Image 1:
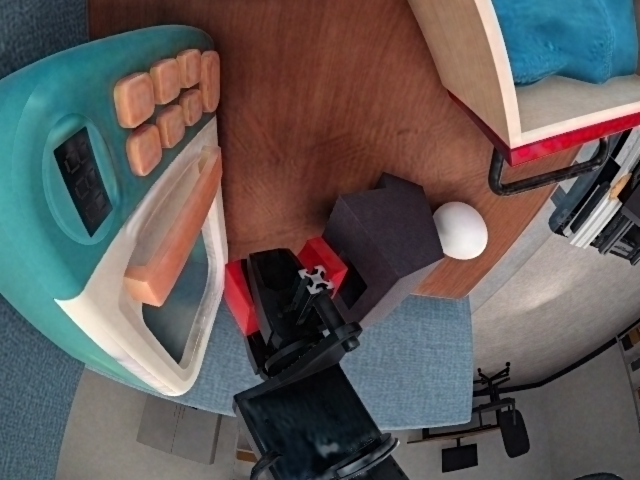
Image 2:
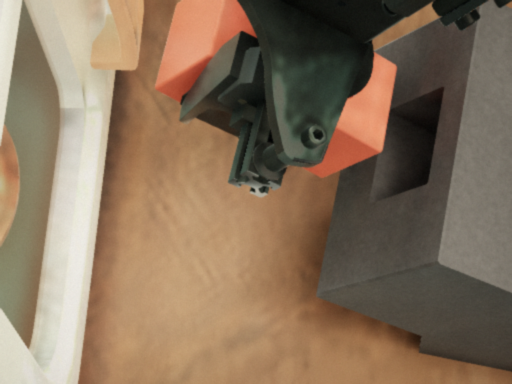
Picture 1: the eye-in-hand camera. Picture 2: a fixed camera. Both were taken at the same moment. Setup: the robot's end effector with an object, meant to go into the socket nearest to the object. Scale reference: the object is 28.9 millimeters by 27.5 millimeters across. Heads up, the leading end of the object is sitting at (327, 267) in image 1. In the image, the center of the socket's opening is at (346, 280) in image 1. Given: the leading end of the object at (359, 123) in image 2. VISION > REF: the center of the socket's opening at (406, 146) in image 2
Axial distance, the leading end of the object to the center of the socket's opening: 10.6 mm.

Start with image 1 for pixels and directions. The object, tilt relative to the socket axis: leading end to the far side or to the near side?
Far side
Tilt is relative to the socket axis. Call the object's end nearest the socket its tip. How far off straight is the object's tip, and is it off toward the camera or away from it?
5°, away from the camera
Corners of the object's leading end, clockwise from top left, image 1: (320, 235), (349, 268), (333, 298), (308, 267)
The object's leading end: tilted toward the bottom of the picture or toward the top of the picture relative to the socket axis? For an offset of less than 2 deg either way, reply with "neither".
Up
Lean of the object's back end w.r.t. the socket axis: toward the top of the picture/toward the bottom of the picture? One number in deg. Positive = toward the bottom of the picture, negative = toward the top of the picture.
3
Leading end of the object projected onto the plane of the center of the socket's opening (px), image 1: (341, 263)
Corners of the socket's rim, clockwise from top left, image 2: (385, 111), (444, 85), (427, 183), (368, 204)
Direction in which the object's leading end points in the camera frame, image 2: [0.79, 0.40, 0.46]
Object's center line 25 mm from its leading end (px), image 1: (292, 281)
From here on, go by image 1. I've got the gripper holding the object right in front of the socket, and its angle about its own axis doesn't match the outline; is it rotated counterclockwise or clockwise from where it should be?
It's rotated 6° counterclockwise from where it should be.
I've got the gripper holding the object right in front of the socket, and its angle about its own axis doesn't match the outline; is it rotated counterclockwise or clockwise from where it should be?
It's rotated 6° counterclockwise from where it should be.
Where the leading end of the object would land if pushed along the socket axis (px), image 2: (389, 135)
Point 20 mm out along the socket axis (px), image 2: (348, 120)
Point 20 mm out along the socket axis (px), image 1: (319, 290)
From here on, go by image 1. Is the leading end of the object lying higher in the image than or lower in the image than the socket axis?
Higher
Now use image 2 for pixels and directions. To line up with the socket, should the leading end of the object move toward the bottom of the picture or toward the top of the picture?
Down
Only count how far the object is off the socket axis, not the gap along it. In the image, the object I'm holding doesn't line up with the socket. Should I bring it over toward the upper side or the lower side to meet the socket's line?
lower
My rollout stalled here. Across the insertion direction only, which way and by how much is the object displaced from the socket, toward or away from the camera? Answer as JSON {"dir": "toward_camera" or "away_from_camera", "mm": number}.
{"dir": "away_from_camera", "mm": 11.3}
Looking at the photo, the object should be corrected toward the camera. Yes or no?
Yes
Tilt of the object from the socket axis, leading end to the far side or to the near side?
Far side
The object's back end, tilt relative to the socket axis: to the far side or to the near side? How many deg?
2 deg to the near side
